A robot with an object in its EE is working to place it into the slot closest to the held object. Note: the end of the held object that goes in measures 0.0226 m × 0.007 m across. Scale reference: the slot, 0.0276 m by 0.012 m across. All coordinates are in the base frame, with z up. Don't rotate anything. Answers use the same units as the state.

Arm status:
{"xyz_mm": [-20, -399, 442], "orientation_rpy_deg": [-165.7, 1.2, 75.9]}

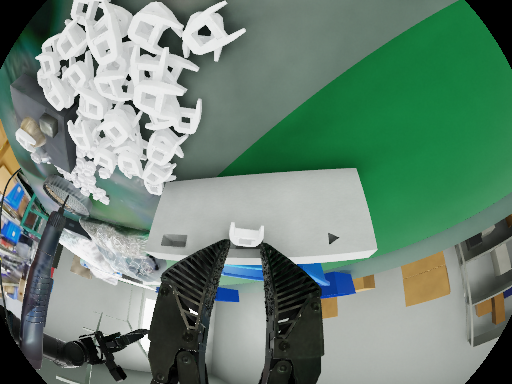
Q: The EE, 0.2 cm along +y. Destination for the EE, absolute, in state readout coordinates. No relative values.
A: [-20, -397, 442]
